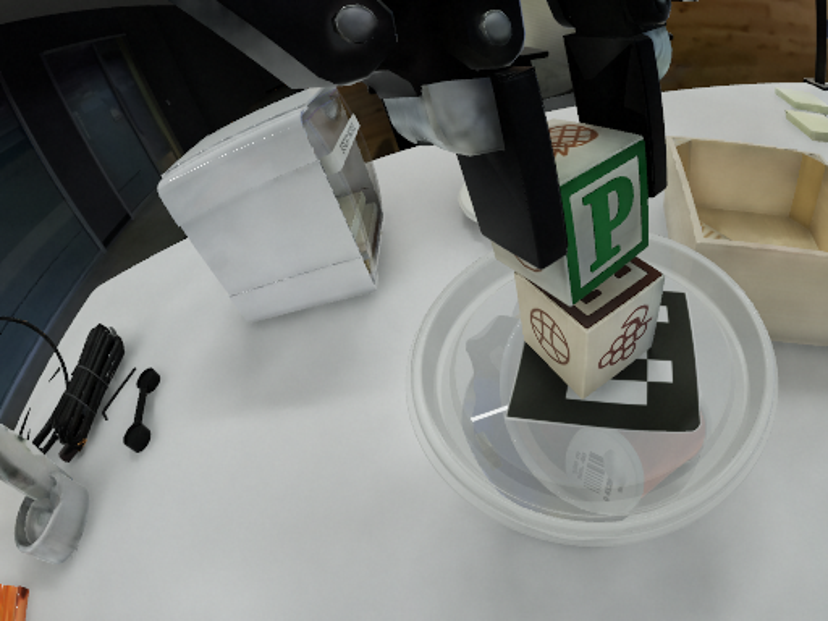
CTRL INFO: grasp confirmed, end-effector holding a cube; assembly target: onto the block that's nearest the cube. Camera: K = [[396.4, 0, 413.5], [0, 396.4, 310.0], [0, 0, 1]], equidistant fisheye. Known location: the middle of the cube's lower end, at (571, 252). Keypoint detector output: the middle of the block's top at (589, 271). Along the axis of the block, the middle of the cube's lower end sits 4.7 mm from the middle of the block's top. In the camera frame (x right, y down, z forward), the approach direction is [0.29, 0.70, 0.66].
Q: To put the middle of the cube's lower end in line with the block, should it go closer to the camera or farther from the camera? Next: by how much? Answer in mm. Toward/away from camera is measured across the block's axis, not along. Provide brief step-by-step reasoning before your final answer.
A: Bottom at (571, 252), block at (589, 271)
Gap along the axis ≈ 4.7 mm
Pushed straight on, it lands at (572, 266)
Its miss has a component of 4.5 px farther from the camera
Scale that way ≈ 2.46 px/mm
Offset = 4.5 / 2.46 = 1.8 mm
So: closer, 1.8 mm
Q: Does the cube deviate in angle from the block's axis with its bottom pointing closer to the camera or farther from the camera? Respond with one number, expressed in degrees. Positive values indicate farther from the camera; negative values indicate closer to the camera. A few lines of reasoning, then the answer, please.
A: Bottom at (571, 252)
20 mm back along its center line: (560, 182)
If it were straight, that would be at (566, 183)
The difference has a component of 1.0 px farther from the camera
At about 2.02 px/mm, that's 1.0 / 2.02 = 0.5 mm
Its top leans asin(0.5 / 20) = 1° that way, so its bottom points closer to the camera
So: -1
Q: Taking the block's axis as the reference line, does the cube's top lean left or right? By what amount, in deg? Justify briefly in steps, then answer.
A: Bottom at (571, 252)
20 mm back along its center line: (560, 182)
If it were straight, that would be at (566, 183)
The difference has a component of 6.0 px left
At about 4.29 px/mm, that's 6.0 / 4.29 = 1.4 mm
Its top leans asin(1.4 / 20) = 4° that way, so its bottom points right
So: left, 4°
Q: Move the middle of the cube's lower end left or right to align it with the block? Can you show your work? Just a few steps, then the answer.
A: Bottom at (571, 252), block at (589, 271)
Gap along the axis ≈ 4.7 mm
Pushed straight on, it lands at (572, 266)
Its miss has a component of 17.3 px left
Scale that way ≈ 3.73 px/mm
Offset = 17.3 / 3.73 = 4.6 mm
So: right
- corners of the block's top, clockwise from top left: (511, 269), (589, 225), (667, 273), (586, 332)
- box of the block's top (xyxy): [511, 225, 667, 332]
